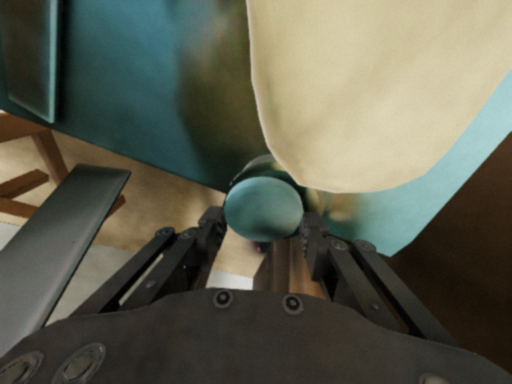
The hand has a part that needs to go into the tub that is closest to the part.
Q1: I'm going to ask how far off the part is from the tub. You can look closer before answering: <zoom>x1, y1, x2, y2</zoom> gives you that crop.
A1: <zoom>150, 60, 400, 310</zoom>
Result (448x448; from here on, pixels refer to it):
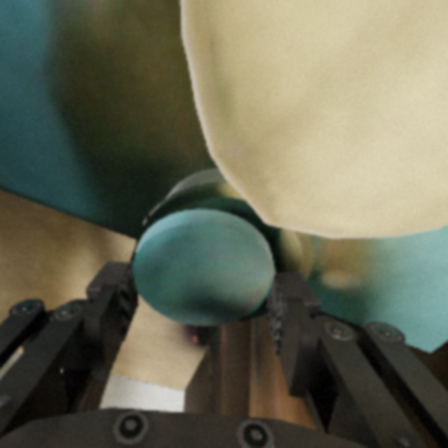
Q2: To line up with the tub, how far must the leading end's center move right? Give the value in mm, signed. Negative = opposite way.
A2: 6.5
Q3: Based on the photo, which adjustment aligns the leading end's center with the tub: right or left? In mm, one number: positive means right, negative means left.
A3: 6.5
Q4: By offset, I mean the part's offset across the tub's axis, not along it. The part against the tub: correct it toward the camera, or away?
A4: away
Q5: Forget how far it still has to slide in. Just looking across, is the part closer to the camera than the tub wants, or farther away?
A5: closer
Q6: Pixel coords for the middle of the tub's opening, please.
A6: (220, 265)
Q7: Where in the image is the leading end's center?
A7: (203, 261)
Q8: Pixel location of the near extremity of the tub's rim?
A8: (225, 197)
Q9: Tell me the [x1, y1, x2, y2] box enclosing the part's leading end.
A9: [139, 207, 269, 303]
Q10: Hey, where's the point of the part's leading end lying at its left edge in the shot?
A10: (139, 259)
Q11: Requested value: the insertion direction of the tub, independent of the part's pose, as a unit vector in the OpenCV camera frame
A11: [0.09, -0.59, 0.80]
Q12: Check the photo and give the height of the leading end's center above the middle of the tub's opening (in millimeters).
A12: 17.3 mm
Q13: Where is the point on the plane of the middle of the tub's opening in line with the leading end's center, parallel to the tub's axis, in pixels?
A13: (205, 231)
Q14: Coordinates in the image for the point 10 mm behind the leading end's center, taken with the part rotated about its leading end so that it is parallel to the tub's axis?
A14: (201, 283)
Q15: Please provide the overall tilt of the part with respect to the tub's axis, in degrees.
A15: 2.0°
